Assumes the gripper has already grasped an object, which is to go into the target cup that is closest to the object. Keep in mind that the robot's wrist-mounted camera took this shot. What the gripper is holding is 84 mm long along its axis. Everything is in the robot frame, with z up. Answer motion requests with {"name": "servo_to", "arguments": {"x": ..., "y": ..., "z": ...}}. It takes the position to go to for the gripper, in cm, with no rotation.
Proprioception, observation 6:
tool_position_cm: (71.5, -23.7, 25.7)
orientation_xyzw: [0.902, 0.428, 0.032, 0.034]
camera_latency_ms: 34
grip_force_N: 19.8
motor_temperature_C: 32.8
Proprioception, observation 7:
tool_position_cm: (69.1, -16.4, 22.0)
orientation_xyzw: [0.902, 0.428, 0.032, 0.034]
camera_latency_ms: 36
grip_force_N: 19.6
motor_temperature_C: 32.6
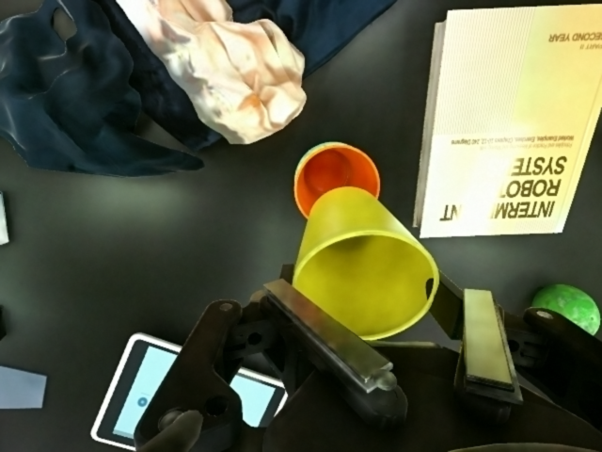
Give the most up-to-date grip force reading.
19.6 N

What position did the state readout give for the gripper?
(69.1, -16.4, 22.0)

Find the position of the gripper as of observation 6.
(71.5, -23.7, 25.7)
